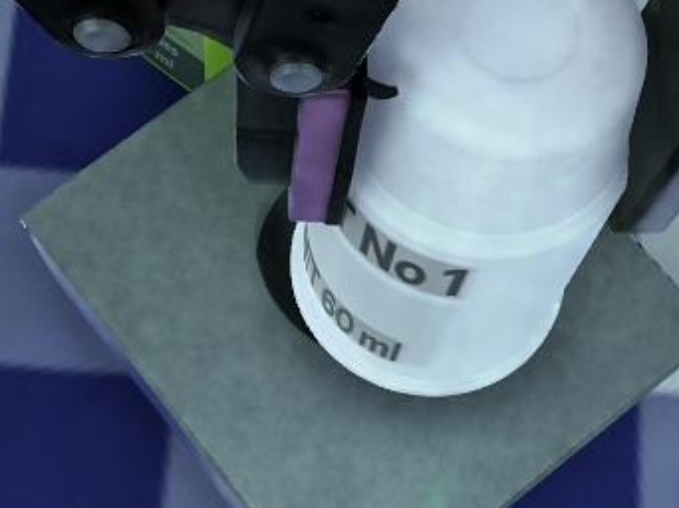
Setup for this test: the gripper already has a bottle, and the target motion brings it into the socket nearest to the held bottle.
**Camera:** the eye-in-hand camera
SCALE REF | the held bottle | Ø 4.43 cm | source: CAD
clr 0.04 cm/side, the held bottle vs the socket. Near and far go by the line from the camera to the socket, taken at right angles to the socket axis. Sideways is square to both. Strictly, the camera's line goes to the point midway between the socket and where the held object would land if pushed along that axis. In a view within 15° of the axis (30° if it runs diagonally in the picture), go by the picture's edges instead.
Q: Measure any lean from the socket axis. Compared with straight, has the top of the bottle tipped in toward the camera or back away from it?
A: It has tipped 6 degrees back away from the camera.
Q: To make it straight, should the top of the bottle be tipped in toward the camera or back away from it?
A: It should be tipped 6 degrees in toward the camera.
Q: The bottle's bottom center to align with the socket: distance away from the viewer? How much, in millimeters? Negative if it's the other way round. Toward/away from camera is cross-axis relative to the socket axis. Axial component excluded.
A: 5.2
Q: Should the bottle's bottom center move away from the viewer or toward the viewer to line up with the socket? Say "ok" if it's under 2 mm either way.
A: away
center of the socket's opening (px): [387, 233]
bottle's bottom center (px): [426, 266]
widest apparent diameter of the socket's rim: 268 px
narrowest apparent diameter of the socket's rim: 252 px
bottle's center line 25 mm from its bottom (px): [451, 200]
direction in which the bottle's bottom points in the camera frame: [-0.02, 0.35, 0.94]
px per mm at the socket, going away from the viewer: 5.6
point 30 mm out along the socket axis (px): [406, 170]
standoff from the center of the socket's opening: 6.0 mm
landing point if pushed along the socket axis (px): [421, 276]
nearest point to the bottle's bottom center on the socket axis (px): [391, 222]
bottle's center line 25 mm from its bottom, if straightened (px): [447, 217]
